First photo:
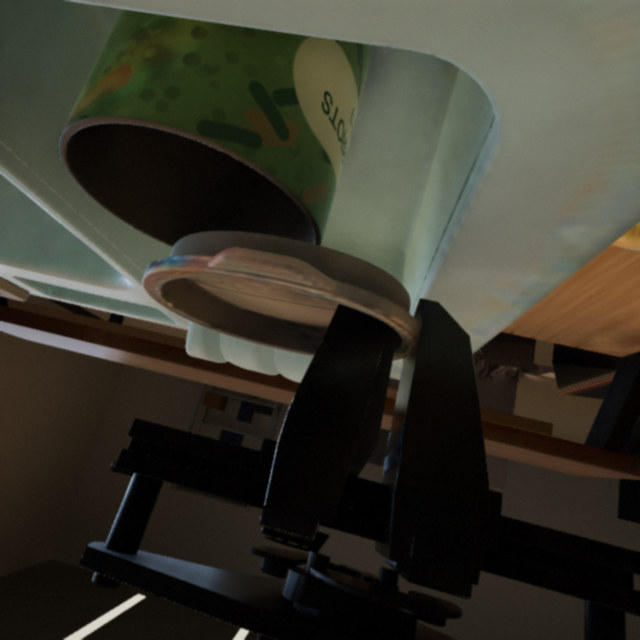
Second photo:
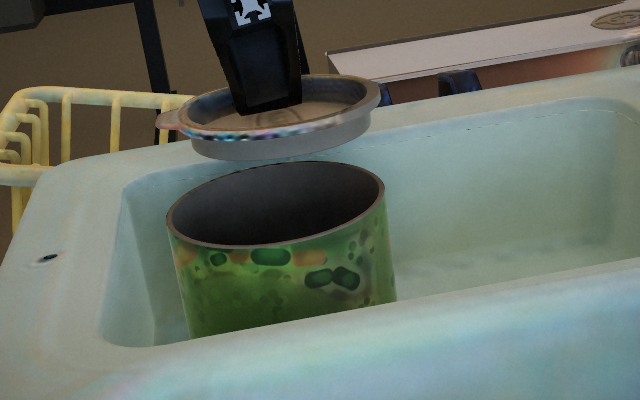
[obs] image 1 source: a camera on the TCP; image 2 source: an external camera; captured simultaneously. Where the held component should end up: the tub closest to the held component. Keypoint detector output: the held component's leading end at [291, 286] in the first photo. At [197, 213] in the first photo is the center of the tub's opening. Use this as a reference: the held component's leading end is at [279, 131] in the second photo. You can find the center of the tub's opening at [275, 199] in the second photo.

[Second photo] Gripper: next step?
Shift the held component 4.4 mm to the left and 26.5 mm toward the viewer. Then push it straight in.
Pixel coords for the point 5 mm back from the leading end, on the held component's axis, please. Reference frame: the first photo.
[286, 305]
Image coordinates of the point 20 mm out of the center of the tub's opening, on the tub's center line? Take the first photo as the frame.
[169, 287]
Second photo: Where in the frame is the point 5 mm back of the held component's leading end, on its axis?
[277, 115]
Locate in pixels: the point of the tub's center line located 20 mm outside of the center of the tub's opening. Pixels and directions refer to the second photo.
[264, 132]
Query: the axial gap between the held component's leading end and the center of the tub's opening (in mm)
11.4 mm
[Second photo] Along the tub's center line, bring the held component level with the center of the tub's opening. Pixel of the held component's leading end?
[284, 166]
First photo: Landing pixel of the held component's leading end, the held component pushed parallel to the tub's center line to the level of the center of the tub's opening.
[303, 244]
